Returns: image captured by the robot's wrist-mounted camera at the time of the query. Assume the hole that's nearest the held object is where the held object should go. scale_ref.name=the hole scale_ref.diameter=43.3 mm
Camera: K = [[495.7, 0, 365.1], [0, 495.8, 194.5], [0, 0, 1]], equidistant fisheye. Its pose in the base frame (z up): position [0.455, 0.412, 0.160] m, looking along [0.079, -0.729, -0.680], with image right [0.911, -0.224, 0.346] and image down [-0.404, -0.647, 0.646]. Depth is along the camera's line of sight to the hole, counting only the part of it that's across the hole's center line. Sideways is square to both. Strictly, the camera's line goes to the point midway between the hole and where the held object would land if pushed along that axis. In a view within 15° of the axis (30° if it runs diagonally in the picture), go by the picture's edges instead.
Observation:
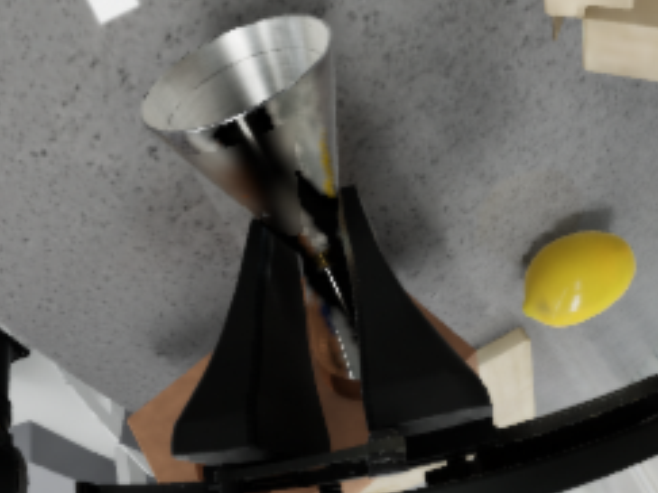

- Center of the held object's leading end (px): (364, 329)
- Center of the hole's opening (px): (364, 354)
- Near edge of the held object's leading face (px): (389, 372)
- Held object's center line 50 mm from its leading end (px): (321, 246)
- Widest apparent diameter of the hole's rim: 98 px
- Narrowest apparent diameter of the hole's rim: 87 px
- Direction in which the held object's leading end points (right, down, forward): [0.26, 0.70, 0.67]
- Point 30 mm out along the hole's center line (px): (347, 324)
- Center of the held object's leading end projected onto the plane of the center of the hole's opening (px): (382, 362)
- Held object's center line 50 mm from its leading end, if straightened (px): (326, 256)
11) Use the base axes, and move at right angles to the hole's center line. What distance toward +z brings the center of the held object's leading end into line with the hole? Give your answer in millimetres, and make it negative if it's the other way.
-7
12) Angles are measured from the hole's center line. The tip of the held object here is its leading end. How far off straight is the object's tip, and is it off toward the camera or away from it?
5°, toward the camera
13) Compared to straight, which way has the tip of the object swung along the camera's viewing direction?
Toward the camera
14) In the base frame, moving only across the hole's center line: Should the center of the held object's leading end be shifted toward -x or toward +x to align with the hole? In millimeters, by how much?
-x, 5 mm
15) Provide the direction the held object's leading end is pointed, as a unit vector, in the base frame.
[0.01, -1.00, 0.09]
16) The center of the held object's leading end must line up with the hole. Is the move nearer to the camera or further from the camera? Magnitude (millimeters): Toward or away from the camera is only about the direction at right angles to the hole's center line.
Further, 7 mm
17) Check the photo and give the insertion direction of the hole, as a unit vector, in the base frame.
[0.00, -1.00, 0.00]
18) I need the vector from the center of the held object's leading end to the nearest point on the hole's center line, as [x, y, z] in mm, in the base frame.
[-5.5, 0.0, -7.0]
